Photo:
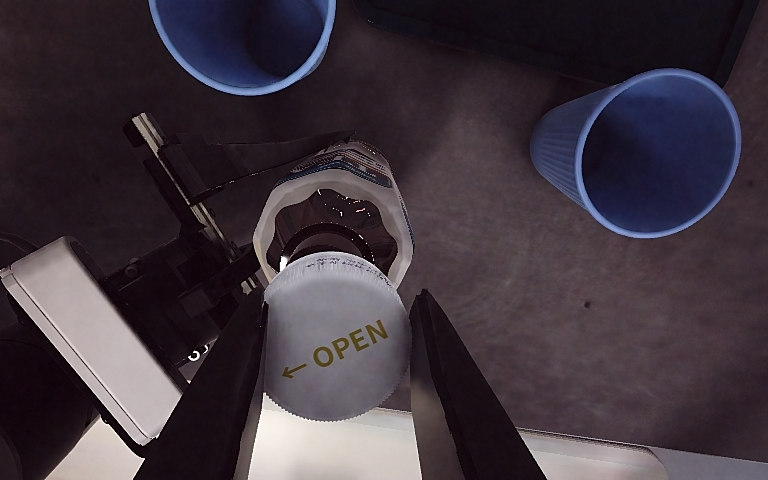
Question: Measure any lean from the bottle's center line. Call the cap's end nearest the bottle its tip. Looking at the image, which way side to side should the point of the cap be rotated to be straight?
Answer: Right
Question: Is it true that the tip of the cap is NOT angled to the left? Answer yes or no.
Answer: no
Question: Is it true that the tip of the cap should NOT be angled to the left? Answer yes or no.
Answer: yes
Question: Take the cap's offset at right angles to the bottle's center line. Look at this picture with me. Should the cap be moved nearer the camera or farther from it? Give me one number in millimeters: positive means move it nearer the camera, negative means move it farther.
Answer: -8 mm
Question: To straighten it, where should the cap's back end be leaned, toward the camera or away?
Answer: It should be leaned away from the camera.
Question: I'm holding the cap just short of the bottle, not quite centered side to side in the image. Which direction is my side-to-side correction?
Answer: Leftward.
